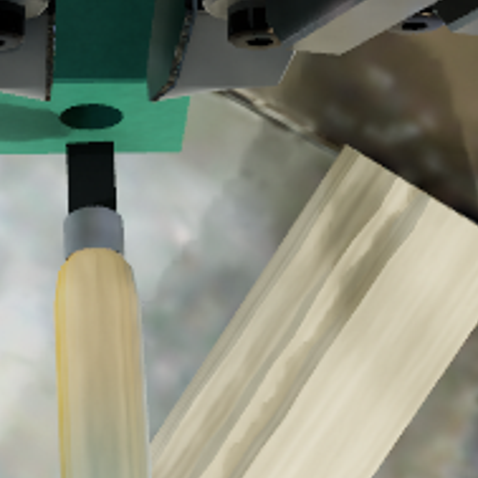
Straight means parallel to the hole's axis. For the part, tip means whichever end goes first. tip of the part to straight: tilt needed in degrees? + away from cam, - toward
-9°
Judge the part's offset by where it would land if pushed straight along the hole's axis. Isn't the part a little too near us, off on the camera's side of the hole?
No
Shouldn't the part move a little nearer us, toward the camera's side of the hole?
Yes
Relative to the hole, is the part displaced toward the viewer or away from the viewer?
Away from the viewer
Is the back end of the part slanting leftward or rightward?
It slants rightward.
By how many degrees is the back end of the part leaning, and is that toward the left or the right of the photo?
2°, toward the right.
